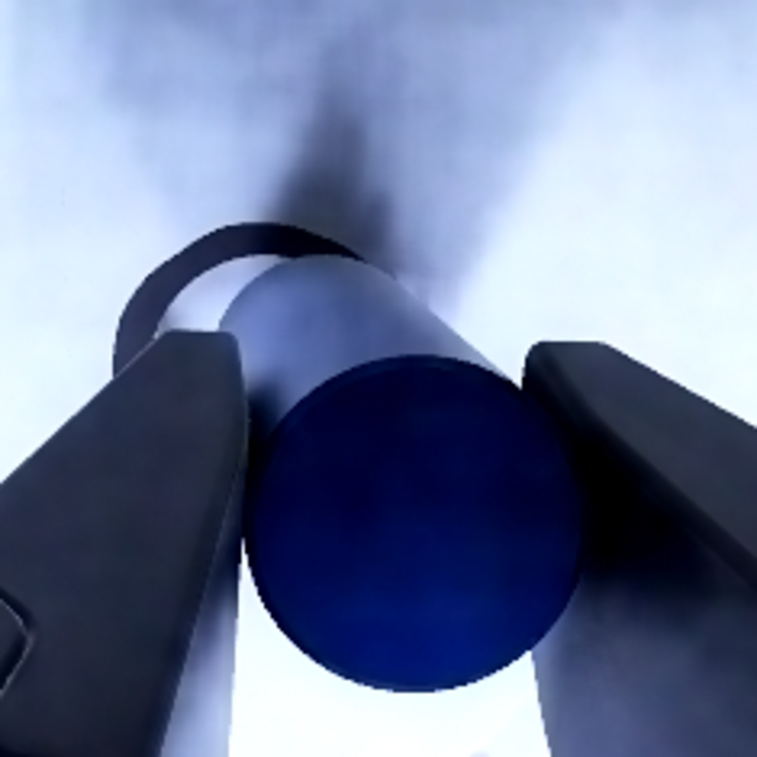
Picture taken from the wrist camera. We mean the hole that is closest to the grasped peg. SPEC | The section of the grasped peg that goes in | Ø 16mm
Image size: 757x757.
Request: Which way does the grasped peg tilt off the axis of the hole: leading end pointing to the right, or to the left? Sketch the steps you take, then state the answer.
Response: Leading end at (322, 365)
30 mm back along its center line: (366, 445)
If it were straight, that would be at (433, 452)
The difference has a component of 65.8 px to the left
At about 17.47 px/mm, that's 65.8 / 17.47 = 3.8 mm
Its rear end leans asin(3.8 / 30) = 7° that way, so its leading end points to the right
=> Right

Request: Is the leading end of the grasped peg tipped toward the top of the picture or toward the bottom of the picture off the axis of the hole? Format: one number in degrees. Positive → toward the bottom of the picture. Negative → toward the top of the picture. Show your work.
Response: Leading end at (322, 365)
30 mm back along its center line: (366, 445)
If it were straight, that would be at (433, 452)
The difference has a component of 8.0 px toward the top of the picture
At about 17.52 px/mm, that's 8.0 / 17.52 = 0.5 mm
Its rear end leans asin(0.5 / 30) = 1° that way, so its leading end points toward the bottom of the picture
=> 1

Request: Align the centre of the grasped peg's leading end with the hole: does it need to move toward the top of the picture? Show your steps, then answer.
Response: Leading end at (322, 365), hole at (263, 370)
Gap along the axis ≈ 5.2 mm
Pushed straight in, it lands at (307, 354)
Its miss has a component of 15.1 px toward the top of the picture
Scale that way ≈ 13.36 px/mm
Offset = 15.1 / 13.36 = 1.1 mm
=> No
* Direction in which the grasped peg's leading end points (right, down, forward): [0.02, -0.10, 0.99]
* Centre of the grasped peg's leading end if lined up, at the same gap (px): (276, 382)
